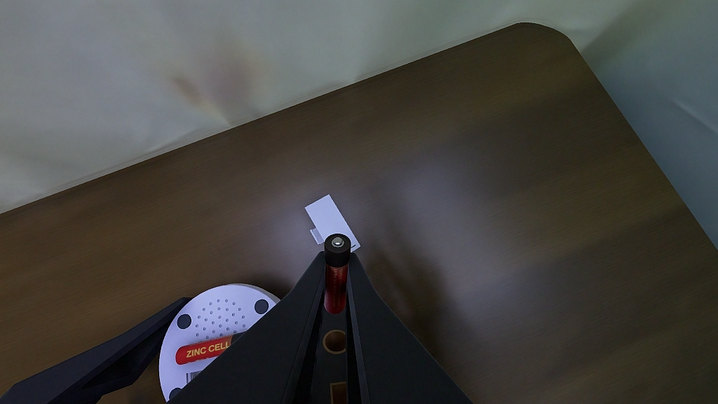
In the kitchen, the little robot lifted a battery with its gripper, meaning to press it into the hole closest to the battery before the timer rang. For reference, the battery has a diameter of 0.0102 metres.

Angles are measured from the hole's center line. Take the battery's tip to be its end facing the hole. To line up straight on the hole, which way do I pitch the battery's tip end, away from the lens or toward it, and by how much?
Toward the lens, 15°
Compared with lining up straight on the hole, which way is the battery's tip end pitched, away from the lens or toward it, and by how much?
Away from the lens, 15°
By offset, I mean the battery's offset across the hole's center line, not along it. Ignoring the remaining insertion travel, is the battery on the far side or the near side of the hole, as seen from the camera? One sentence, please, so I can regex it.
It is on the near side.
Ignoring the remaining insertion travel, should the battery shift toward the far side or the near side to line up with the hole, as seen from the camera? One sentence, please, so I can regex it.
It should shift toward the far side.
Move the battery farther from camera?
Yes
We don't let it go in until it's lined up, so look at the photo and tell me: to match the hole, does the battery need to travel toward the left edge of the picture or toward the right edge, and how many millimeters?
Toward the right edge, 2.1 mm
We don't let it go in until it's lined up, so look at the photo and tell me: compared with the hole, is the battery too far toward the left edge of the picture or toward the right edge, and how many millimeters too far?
Toward the left edge, 2.1 mm
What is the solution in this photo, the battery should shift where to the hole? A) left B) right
B
